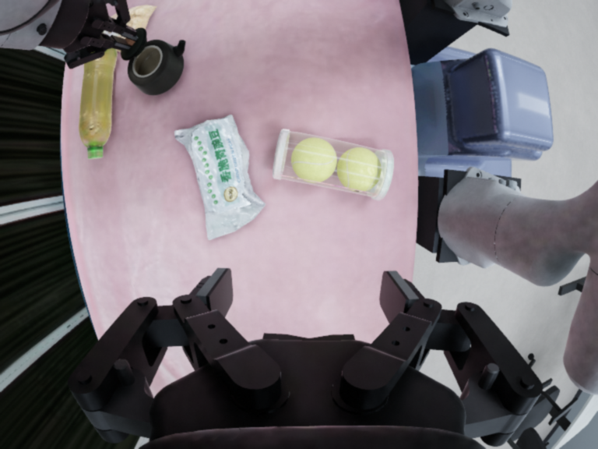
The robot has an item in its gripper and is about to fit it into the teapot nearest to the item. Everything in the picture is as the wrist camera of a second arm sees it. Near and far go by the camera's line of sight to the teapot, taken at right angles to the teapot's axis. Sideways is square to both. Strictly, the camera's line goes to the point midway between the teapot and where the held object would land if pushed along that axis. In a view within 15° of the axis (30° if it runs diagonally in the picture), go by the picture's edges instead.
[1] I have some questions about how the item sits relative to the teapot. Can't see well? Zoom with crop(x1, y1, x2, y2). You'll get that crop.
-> crop(90, 10, 190, 110)
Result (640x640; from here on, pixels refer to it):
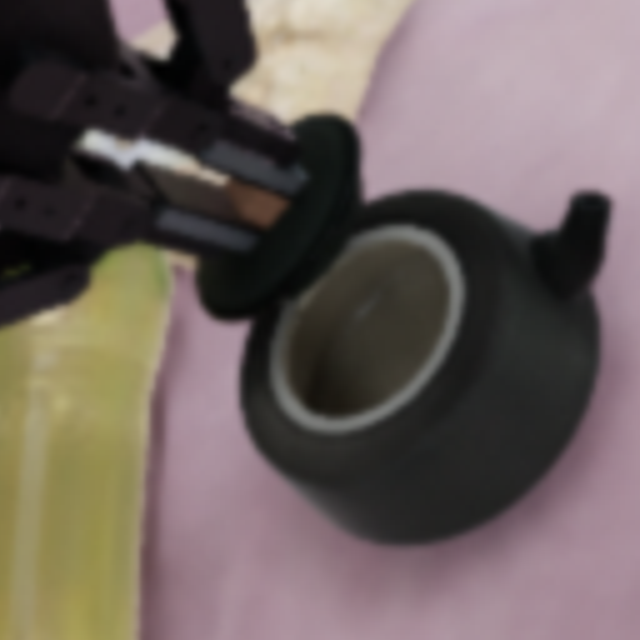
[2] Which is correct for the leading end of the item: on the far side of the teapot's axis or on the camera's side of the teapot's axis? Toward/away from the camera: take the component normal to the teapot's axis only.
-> far side
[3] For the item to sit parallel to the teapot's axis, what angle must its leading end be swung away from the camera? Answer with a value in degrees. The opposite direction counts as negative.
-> 14
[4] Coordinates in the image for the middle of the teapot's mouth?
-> (363, 327)
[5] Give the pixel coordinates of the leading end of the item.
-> (306, 232)
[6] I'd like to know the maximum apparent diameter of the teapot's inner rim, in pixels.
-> 203
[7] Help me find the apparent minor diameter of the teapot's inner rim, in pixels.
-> 139
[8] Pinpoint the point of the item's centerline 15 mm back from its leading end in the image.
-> (266, 211)
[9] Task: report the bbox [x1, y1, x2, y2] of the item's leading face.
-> [252, 161, 364, 305]
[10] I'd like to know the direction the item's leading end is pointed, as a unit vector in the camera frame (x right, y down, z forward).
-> [0.24, -0.12, 0.96]
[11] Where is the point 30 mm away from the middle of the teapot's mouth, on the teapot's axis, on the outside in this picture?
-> (304, 286)
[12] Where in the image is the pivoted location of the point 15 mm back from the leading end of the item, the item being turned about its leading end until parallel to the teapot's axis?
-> (277, 210)
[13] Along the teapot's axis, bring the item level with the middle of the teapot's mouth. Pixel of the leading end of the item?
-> (320, 242)
